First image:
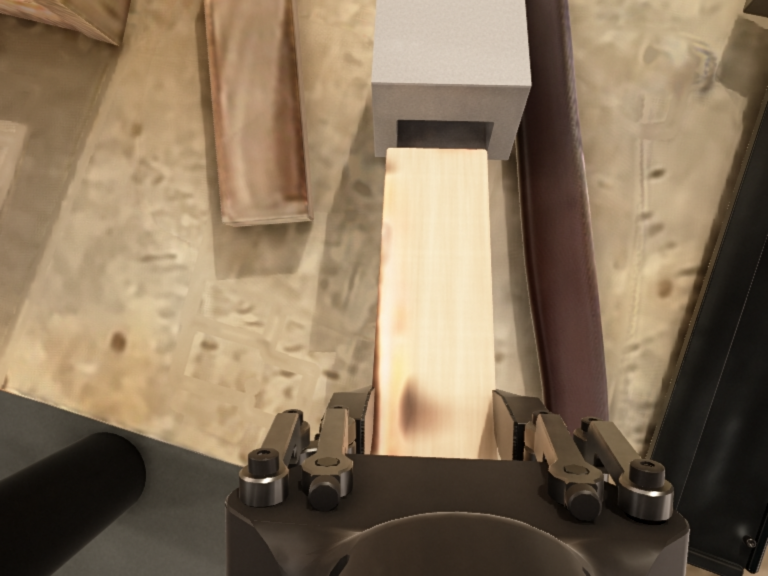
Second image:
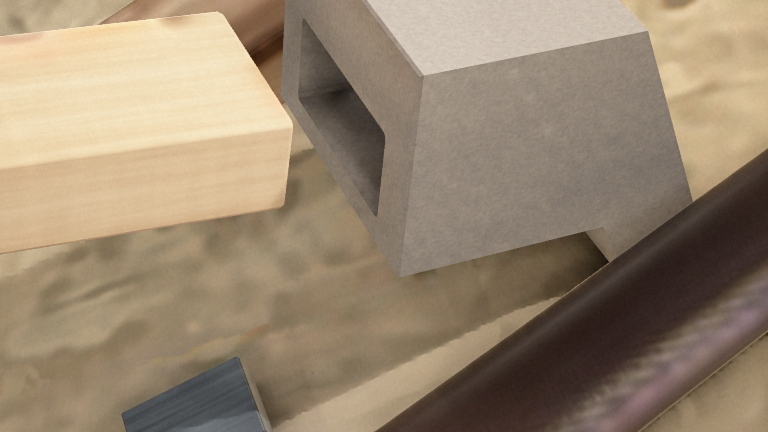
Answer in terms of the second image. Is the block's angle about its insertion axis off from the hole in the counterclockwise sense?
Yes.
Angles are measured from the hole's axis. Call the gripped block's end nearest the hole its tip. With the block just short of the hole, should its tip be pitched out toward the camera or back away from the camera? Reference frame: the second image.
Out toward the camera
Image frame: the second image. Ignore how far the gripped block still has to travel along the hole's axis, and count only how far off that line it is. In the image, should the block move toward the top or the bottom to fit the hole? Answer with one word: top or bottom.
bottom
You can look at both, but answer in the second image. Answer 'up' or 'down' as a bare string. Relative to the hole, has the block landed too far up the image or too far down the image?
up
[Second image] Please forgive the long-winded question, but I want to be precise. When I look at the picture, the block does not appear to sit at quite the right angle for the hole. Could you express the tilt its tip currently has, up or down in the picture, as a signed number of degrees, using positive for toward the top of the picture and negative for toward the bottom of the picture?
-3°
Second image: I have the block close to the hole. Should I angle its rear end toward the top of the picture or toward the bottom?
Bottom
